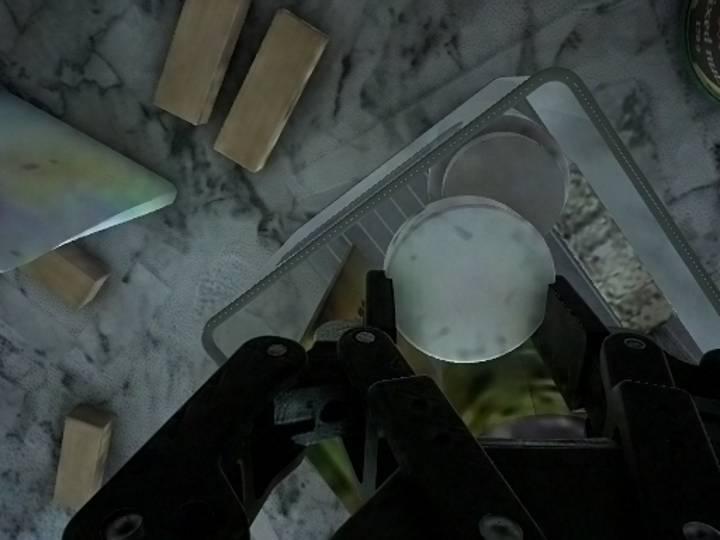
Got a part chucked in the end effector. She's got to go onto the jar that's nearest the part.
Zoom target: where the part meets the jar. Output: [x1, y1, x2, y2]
[330, 90, 670, 430]
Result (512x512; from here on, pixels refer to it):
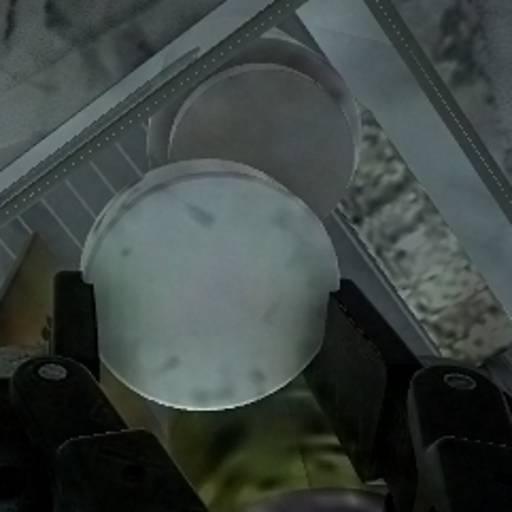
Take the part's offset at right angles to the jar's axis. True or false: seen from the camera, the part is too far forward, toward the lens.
False
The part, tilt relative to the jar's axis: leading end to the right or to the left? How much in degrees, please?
Left, 7°
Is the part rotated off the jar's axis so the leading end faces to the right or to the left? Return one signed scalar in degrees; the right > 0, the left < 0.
-7
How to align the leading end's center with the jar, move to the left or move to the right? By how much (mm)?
Right, 18 mm
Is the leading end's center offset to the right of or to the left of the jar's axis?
Left
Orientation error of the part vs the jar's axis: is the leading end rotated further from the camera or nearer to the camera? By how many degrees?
Further, 1°
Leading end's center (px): (198, 275)
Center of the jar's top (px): (260, 161)
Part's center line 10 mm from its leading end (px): (207, 290)
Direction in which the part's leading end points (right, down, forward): [0.01, -0.29, 0.96]
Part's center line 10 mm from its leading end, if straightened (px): (201, 293)
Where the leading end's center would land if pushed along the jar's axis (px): (193, 224)
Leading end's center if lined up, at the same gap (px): (279, 201)
